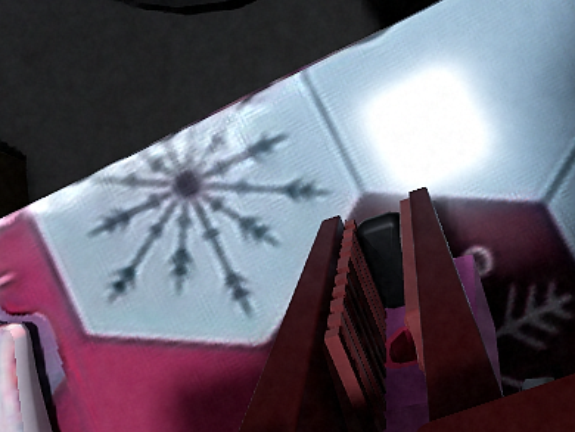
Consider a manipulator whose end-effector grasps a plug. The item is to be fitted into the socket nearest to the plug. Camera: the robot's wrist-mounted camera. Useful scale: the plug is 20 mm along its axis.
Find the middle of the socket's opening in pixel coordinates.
(421, 342)

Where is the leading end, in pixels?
(407, 302)

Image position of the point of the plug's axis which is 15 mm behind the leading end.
(384, 238)

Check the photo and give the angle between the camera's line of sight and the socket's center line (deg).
51 deg

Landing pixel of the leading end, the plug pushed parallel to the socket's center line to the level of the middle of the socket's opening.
(426, 354)

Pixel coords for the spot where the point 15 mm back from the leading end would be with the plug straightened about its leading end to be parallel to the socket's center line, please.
(386, 242)

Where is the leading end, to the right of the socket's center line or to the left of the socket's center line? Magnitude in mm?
right, 0.2 mm

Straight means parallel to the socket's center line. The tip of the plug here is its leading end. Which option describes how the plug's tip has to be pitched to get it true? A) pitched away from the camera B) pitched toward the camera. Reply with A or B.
A

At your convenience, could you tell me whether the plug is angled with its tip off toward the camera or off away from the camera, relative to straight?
Toward

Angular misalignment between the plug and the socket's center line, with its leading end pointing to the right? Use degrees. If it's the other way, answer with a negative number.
0

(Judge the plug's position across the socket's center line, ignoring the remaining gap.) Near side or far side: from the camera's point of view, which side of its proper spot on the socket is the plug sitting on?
Near side
